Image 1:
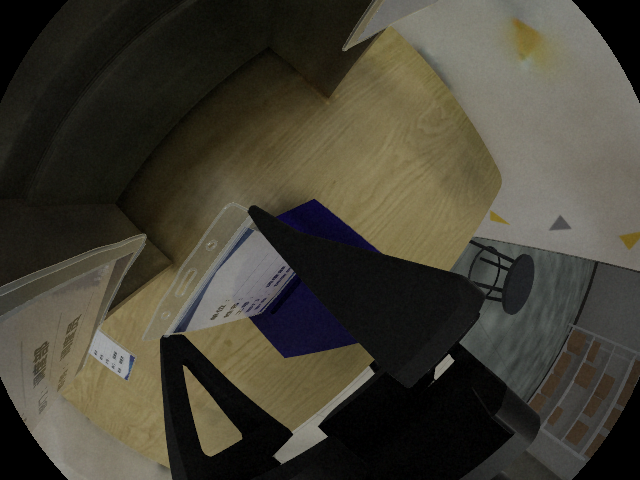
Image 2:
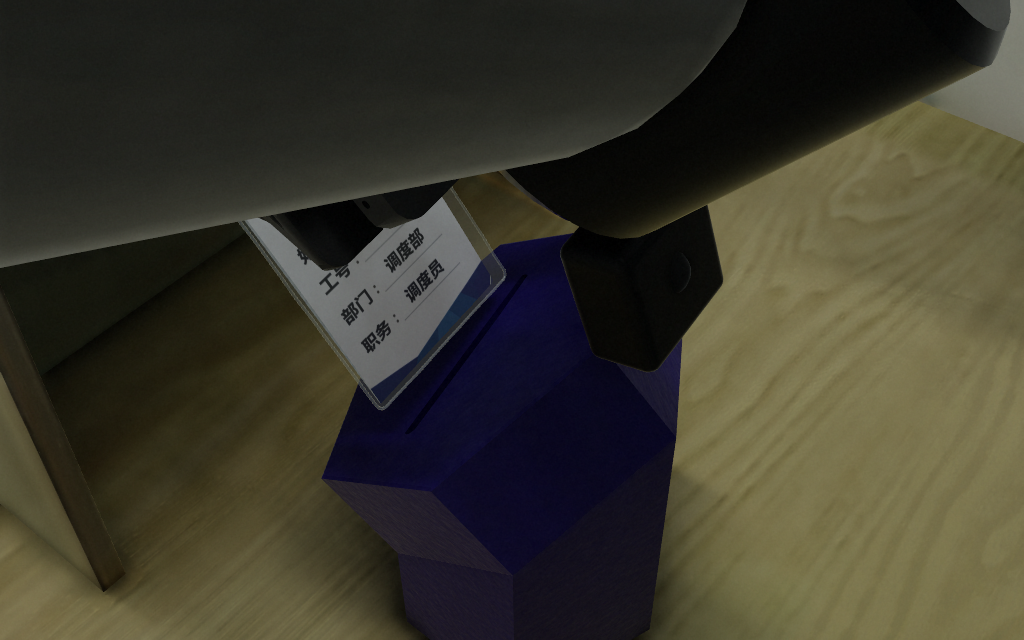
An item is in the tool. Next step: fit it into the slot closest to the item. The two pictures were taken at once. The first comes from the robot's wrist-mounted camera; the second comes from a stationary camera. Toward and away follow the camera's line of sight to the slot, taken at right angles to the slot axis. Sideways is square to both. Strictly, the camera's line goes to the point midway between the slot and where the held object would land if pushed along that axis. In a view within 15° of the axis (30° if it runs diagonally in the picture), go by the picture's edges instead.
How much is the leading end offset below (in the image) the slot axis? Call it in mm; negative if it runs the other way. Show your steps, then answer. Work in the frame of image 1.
Leading end at (289, 281), slot at (298, 281)
Gap along the axis ≈ 7.1 mm
Pushed straight in, it lands at (293, 281)
Its miss has a component of 1.2 px toward the top of the picture
Scale that way ≈ 1.2 px/mm
Offset = 1.2 / 1.2 = 1.0 mm
=> -1.0

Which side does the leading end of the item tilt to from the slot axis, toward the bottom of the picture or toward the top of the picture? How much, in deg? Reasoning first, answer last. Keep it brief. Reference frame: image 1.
Leading end at (289, 281)
50 mm back along its center line: (260, 282)
If it were straight, that would be at (252, 283)
The difference has a component of 1.2 px toward the top of the picture
At about 1.61 px/mm, that's 1.2 / 1.61 = 0.7 mm
Its tail end leans asin(0.7 / 50) = 1° that way, so its leading end points toward the bottom of the picture
=> Down, 1 degree

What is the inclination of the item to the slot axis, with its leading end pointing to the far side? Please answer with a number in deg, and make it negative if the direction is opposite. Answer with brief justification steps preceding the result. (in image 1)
Leading end at (289, 281)
50 mm back along its center line: (260, 282)
If it were straight, that would be at (252, 283)
The difference has a component of 7.9 px to the near side
At about 1.3 px/mm, that's 7.9 / 1.3 = 6.1 mm
Its tail end leans asin(6.1 / 50) = 7° that way, so its leading end points to the far side
=> 7

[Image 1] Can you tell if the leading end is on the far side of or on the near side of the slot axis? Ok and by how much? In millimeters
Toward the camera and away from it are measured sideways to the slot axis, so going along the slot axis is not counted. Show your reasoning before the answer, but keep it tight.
Image 1: leading end at (289, 281), slot at (298, 281)
Image 2: leading end at (447, 342), slot at (469, 351)
Let g be the gap along the axis, d the offset away from image 1's camera, and s the offset downward in image 1
s ≈ -1.0 mm
In image 1 it looks 7.0 mm out along the axis: 0.44 g + 0.9 d + 0.01 s = 7.0
In image 2 it looks 7.3 mm out along the axis: 0.91 g + 0.11 d - 0.4 s = 7.3
Solving: g = 7.1 mm, d = 4.3 mm
=> Far side, 4.3 mm
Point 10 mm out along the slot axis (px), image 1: (292, 282)
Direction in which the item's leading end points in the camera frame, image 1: [0.24, 0.15, 0.96]
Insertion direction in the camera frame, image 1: [0.35, 0.12, 0.93]
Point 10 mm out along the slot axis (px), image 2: (452, 331)
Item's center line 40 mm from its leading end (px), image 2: (388, 255)
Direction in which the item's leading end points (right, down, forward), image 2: [0.49, 0.76, 0.43]
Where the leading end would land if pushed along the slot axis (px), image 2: (459, 356)
